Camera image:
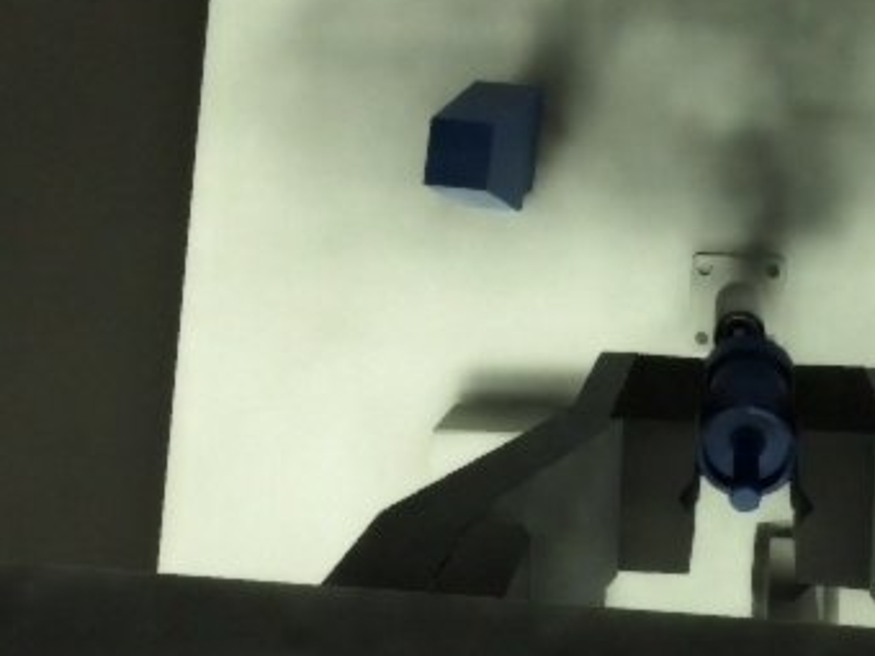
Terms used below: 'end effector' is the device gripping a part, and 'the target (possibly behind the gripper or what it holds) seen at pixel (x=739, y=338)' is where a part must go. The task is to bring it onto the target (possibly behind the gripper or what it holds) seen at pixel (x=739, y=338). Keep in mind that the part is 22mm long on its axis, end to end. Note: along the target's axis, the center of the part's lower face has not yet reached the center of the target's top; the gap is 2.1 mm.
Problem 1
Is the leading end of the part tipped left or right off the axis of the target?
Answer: Right

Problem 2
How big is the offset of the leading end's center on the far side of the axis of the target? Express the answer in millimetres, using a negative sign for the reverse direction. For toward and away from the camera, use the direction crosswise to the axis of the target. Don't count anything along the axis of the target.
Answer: 5.1

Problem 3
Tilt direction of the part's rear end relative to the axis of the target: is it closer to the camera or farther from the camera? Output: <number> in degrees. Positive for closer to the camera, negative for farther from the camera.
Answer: -9

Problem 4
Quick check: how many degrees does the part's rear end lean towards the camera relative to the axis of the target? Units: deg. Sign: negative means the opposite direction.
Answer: -9

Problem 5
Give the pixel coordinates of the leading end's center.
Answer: (748, 377)

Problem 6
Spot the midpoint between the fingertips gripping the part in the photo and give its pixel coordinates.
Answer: (748, 403)

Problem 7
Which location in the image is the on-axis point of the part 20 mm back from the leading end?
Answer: (745, 483)

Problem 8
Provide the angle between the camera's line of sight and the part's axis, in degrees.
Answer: 34°

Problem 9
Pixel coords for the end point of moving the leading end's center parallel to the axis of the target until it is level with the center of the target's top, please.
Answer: (748, 371)

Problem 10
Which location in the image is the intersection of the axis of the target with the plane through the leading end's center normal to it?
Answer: (739, 344)
